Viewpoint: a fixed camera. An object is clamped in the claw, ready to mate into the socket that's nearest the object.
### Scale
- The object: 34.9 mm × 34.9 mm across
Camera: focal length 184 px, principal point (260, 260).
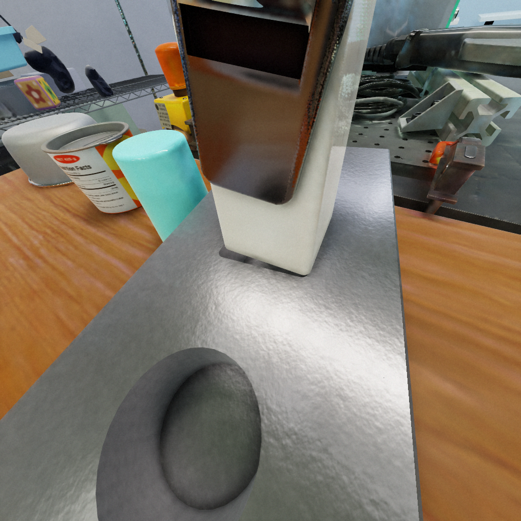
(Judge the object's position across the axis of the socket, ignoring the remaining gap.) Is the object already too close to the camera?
Yes

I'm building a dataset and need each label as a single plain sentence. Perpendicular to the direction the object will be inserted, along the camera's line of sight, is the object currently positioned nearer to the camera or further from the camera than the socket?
It is positioned nearer to the camera.

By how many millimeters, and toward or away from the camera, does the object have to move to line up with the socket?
2 mm away from the camera.

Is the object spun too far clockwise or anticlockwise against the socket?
clockwise

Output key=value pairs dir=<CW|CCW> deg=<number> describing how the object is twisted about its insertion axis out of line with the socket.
dir=CW deg=6

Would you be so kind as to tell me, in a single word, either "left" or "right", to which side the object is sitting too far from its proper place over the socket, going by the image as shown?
right
